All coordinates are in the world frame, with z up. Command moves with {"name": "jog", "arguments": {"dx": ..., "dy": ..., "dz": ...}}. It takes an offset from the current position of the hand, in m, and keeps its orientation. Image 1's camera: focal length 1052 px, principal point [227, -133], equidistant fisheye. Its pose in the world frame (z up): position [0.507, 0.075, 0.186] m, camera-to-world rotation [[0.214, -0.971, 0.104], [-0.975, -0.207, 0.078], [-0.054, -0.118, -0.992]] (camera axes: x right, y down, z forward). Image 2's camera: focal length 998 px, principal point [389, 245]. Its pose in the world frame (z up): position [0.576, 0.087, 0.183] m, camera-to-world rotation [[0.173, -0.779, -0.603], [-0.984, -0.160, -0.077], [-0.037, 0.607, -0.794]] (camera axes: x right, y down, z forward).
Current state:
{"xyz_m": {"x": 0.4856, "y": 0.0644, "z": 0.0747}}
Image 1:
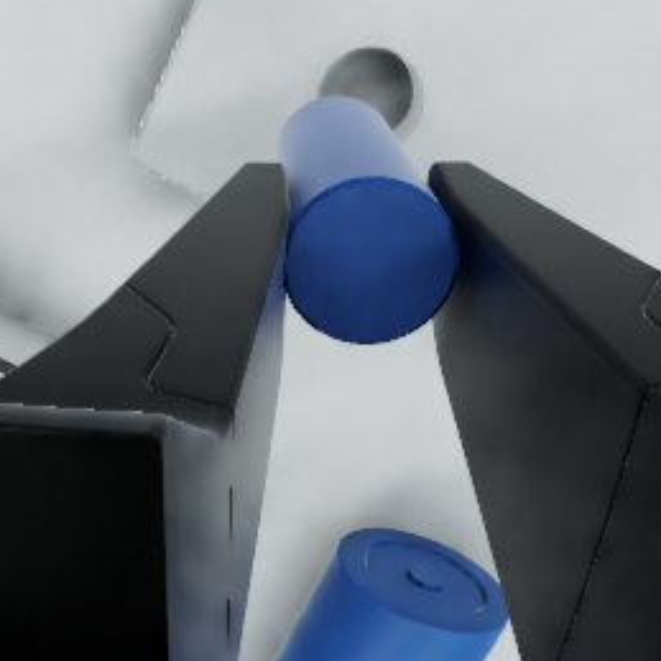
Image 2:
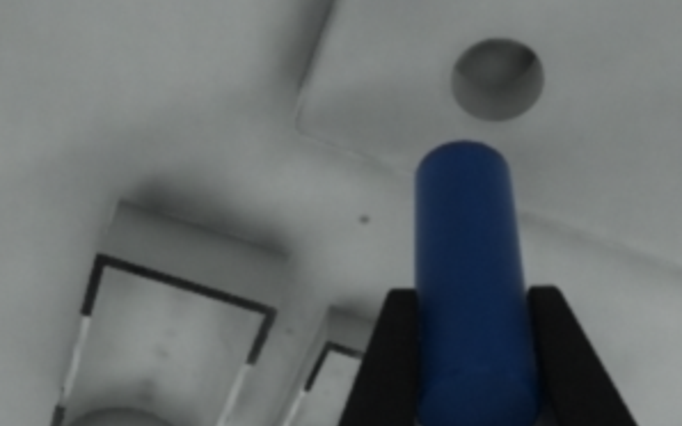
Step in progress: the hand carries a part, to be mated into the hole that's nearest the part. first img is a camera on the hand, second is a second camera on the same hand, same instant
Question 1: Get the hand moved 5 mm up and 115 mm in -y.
{"name": "jog", "arguments": {"dx": 0.0000, "dy": -0.1150, "dz": 0.0050}}
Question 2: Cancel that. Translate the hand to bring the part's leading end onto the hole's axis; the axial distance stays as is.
{"name": "jog", "arguments": {"dx": 0.0059, "dy": -0.0057, "dz": 0.0000}}
